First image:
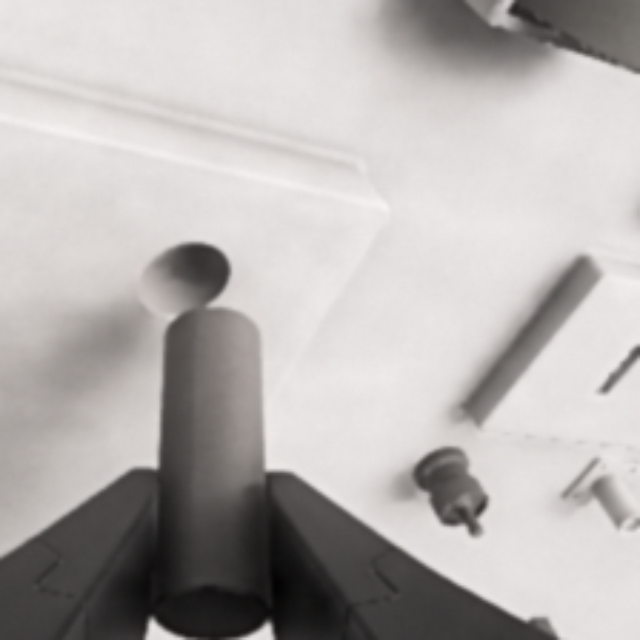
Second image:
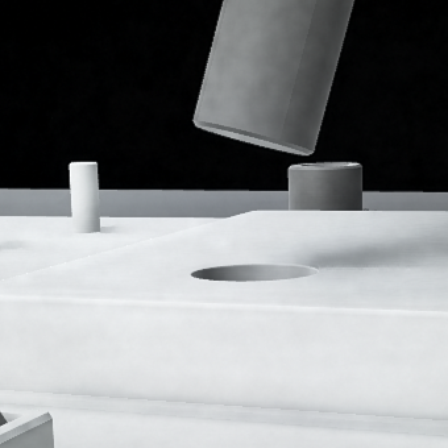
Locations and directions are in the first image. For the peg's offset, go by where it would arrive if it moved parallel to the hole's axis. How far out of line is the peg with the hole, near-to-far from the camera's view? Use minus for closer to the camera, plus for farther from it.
-2.3 mm
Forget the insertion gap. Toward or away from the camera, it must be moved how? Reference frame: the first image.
Away from the camera
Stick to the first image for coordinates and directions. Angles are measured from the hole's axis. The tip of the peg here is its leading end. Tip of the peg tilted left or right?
Right
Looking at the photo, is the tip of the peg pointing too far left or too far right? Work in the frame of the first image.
It's pointing too far right.
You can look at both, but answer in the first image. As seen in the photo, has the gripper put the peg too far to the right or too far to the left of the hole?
It has put it too far to the right.
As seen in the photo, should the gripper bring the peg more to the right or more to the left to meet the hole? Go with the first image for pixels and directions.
It should bring it more to the left.
